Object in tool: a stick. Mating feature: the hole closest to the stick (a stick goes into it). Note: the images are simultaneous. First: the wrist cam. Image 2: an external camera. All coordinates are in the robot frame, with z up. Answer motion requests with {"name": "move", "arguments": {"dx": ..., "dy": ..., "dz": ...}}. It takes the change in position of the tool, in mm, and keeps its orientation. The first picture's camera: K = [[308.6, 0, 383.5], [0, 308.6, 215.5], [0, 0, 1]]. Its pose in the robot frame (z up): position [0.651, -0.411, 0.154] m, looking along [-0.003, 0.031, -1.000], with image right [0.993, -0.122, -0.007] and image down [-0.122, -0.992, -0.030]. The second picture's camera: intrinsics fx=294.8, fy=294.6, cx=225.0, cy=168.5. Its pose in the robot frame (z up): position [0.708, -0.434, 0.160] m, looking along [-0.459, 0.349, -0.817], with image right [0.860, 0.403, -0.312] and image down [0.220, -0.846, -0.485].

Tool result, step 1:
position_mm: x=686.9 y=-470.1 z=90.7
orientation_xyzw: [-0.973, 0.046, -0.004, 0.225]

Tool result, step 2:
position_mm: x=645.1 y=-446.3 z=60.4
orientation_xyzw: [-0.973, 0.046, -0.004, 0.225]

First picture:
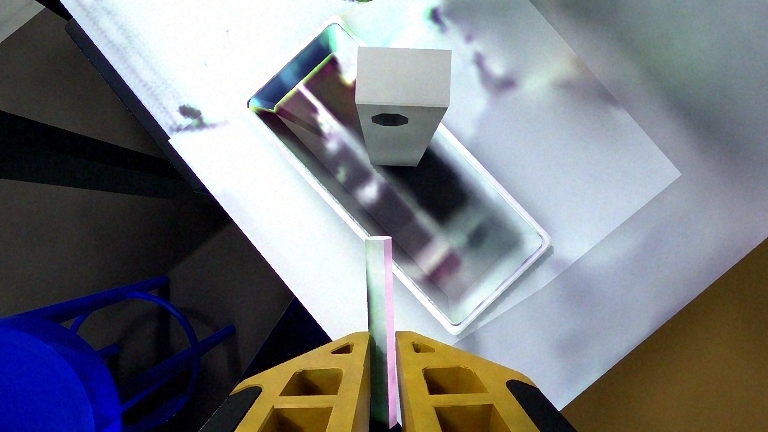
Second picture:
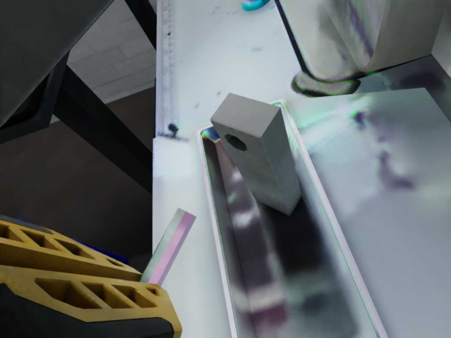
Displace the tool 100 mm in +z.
{"name": "move", "arguments": {"dx": 0.0, "dy": 0.0, "dz": 100.0}}
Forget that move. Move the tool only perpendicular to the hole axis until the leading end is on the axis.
{"name": "move", "arguments": {"dx": 1.9, "dy": -0.3, "dz": 2.3}}
